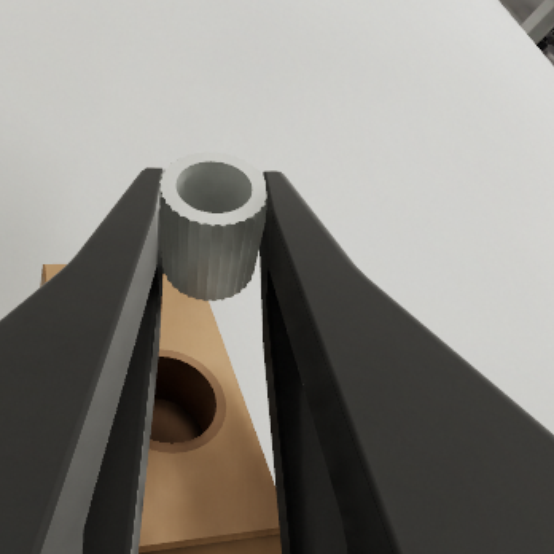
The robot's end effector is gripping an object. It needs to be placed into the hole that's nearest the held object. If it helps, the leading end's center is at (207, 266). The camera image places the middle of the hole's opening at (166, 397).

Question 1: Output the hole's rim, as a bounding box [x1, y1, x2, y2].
[115, 356, 216, 443]

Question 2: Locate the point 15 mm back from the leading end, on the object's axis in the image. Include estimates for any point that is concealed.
(213, 192)

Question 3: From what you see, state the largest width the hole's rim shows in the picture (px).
103 px

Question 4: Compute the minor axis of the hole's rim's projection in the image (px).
84 px

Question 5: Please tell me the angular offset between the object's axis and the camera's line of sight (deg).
43.2 degrees

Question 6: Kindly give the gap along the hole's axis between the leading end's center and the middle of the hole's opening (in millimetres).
24 mm

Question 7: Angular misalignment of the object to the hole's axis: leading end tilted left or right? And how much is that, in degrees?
Right, 5.6 degrees

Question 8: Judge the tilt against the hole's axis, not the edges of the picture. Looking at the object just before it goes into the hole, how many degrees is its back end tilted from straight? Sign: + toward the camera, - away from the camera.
+8.6°

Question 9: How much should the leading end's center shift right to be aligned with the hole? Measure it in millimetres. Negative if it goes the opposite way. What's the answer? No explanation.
-2

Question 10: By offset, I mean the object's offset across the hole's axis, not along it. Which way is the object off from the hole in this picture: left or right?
right

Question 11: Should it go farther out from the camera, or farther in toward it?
Farther in toward the camera, 3 mm.

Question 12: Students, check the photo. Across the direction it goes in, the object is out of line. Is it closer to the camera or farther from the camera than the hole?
Farther
